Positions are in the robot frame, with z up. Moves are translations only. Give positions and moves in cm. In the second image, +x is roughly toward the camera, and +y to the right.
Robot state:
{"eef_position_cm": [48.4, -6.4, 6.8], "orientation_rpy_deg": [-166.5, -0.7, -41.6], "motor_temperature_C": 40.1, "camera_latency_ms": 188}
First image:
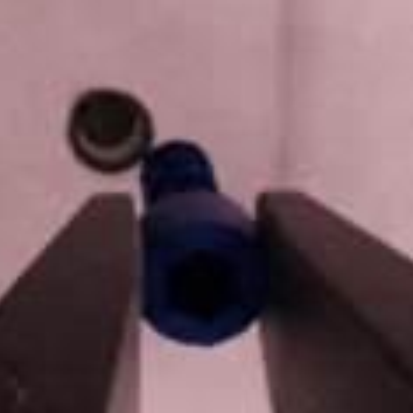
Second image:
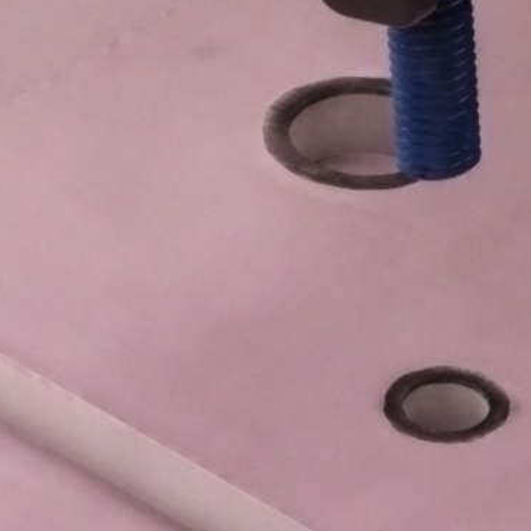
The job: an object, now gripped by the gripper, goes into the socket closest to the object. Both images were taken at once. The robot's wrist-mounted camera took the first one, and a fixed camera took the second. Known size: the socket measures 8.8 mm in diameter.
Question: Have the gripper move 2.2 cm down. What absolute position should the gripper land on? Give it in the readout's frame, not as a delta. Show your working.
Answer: Now at [48.4, -6.4, 6.8]
Move by [0.0, 0.0, -2.2]
x: 48.4 + 0.0 = 48.4
y: -6.4 + 0.0 = -6.4
z: 6.8 - 2.2 = 4.6
So: [48.4, -6.4, 4.6]
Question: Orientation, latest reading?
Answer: [-166.5, -0.7, -41.6]
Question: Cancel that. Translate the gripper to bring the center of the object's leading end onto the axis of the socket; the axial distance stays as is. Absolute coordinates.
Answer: [47.8, -6.2, 6.8]
